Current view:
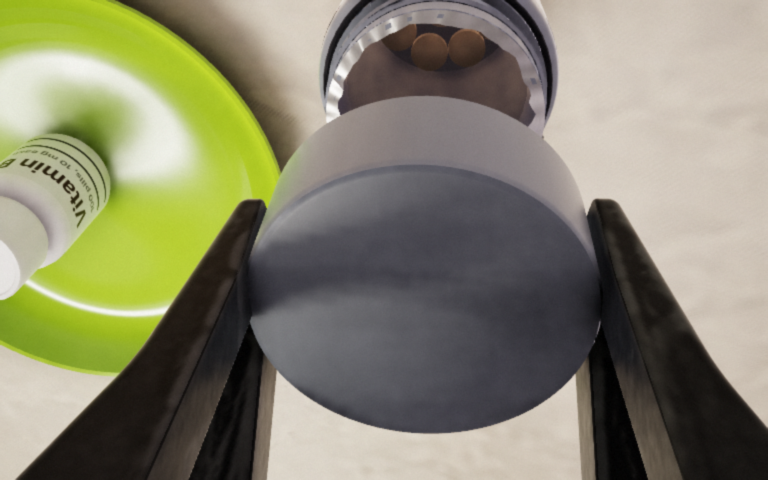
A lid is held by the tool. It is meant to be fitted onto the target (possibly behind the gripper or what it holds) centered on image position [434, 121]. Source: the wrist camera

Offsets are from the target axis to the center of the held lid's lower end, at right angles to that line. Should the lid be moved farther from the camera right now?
No

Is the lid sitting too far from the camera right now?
Yes

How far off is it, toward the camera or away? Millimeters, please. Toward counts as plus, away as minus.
-7.8 mm

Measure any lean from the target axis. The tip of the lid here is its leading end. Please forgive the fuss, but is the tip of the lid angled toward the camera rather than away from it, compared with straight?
Yes
